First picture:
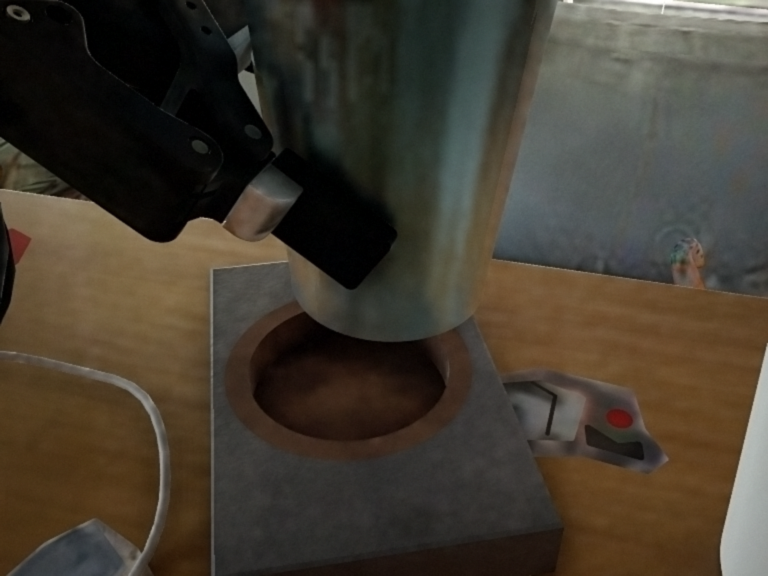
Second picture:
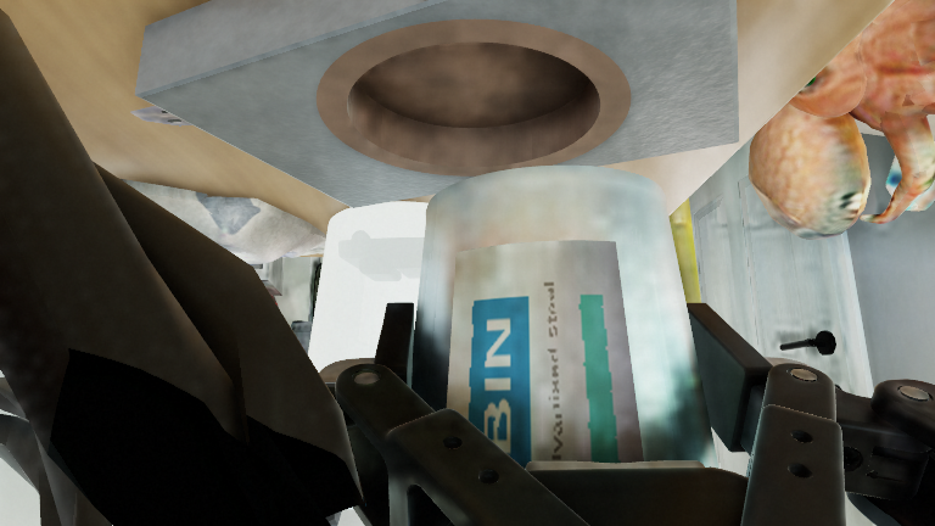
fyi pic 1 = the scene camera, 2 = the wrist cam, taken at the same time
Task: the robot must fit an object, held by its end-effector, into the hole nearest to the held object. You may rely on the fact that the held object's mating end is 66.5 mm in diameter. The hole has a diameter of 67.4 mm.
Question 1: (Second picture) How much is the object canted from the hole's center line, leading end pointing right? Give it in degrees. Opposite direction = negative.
-1
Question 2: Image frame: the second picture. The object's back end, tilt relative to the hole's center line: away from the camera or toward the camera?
away
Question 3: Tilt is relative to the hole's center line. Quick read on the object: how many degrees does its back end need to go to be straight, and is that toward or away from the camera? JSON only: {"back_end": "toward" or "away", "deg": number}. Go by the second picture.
{"back_end": "toward", "deg": 2}
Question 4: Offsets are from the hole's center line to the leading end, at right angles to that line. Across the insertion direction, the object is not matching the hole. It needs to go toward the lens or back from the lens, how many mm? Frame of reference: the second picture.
Toward the lens, 10 mm.
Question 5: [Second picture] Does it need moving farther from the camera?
No.
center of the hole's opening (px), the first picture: x=349, y=364
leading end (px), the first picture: x=388, y=279
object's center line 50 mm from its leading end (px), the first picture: x=393, y=143
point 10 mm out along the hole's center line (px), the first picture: x=348, y=342
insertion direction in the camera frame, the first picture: [0.01, 0.80, 0.60]
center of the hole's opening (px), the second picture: x=473, y=117
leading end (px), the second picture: x=543, y=208
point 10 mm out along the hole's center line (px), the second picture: x=473, y=151
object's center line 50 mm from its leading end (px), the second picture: x=551, y=393
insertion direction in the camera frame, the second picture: [0.00, -0.97, 0.25]
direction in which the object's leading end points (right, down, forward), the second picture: [-0.01, -0.98, 0.22]
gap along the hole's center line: 23 mm
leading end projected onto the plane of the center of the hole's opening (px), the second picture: x=540, y=132
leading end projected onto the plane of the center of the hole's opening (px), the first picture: x=389, y=332
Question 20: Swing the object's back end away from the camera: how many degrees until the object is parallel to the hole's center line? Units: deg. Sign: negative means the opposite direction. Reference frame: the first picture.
0
